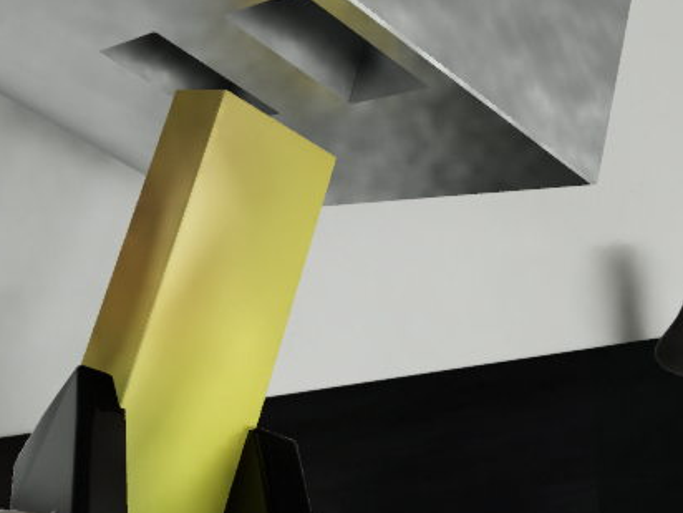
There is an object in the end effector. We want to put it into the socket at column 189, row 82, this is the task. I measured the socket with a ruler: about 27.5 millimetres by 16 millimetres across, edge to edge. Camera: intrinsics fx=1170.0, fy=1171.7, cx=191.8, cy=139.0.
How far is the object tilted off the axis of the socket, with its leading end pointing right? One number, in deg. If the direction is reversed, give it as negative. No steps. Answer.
1
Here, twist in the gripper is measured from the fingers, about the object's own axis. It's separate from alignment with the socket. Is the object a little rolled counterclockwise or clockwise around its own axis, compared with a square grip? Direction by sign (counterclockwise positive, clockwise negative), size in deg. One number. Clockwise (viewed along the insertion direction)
-17
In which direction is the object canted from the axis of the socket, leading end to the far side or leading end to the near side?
near side
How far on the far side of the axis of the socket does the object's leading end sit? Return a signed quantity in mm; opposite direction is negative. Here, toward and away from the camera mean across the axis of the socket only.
-5.0
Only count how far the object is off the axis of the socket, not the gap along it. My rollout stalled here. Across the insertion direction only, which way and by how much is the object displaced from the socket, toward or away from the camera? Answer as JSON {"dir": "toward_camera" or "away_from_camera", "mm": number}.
{"dir": "toward_camera", "mm": 5.0}
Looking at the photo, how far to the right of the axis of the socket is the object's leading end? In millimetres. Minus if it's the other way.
11.9
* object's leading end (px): (258, 120)
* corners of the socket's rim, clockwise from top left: (95, 49), (155, 32), (283, 115), (219, 126)
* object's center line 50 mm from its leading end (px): (152, 440)
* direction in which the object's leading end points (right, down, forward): [0.32, -0.91, 0.26]
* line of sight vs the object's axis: 73°
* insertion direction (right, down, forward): [0.29, -0.89, 0.35]
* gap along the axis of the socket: 4.6 mm
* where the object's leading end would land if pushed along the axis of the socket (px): (266, 93)
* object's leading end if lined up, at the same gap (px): (181, 108)
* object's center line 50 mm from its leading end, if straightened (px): (161, 441)
